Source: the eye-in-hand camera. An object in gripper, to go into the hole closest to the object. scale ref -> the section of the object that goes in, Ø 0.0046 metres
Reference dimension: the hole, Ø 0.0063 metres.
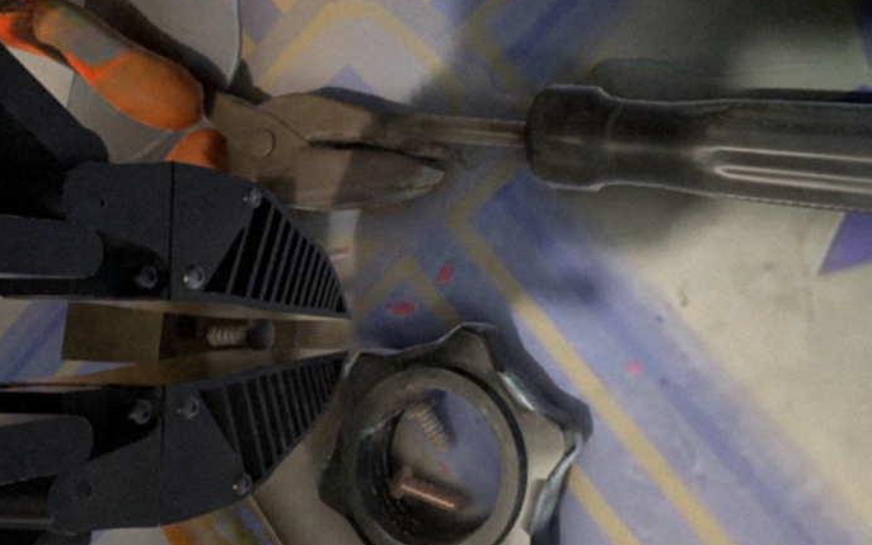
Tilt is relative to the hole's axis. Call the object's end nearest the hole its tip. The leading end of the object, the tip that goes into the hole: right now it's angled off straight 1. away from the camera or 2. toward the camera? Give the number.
2

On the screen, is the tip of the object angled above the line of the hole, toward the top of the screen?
No

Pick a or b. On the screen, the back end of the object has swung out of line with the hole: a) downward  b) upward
b

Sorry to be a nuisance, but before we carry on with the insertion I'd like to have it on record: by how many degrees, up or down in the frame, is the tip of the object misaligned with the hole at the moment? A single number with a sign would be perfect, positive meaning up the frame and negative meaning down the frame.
-3°

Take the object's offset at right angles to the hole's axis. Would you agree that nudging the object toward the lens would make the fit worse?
No

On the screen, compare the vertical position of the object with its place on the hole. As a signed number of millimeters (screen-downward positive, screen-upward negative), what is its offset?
+2 mm
